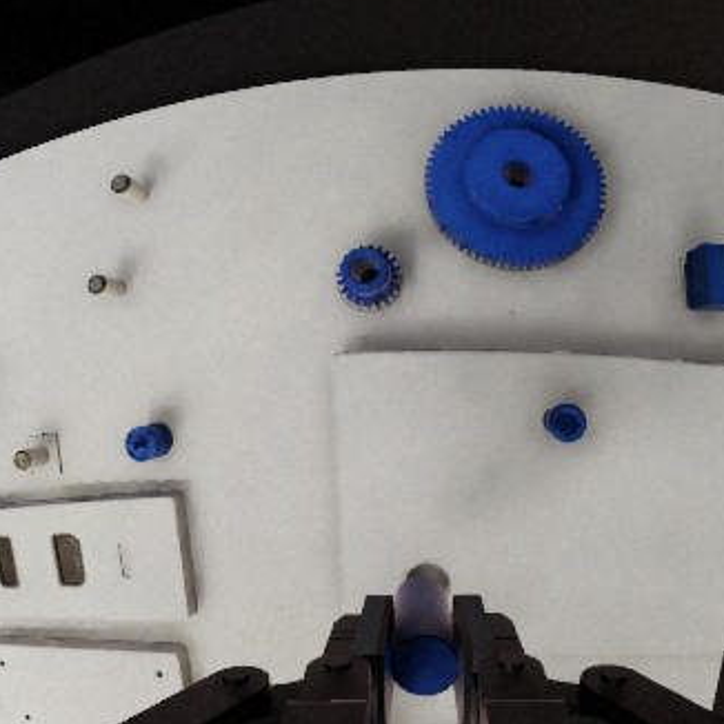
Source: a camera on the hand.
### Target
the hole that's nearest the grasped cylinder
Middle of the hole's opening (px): (427, 586)
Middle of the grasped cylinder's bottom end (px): (421, 600)
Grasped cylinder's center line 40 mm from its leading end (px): (424, 651)
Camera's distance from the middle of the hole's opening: 22.1 cm
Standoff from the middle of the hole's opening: 33 mm
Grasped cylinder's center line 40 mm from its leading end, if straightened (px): (411, 655)
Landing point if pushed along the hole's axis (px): (426, 569)

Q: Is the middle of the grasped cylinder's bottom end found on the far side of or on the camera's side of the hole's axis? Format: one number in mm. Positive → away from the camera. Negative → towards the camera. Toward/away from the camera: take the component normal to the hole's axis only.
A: -6

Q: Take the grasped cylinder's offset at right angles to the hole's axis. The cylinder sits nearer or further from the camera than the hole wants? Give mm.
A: Nearer, 6 mm.

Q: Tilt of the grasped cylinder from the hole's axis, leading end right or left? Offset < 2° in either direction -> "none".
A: Left

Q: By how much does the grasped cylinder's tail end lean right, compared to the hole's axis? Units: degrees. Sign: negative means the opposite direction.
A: 4

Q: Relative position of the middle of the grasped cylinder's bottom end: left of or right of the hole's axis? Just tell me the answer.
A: Left

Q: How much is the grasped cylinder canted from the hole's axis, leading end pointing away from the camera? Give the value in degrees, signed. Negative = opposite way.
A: 2

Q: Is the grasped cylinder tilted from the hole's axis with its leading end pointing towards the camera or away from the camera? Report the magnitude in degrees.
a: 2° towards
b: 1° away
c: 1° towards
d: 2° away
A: d
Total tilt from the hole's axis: 5°
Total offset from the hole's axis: 6 mm
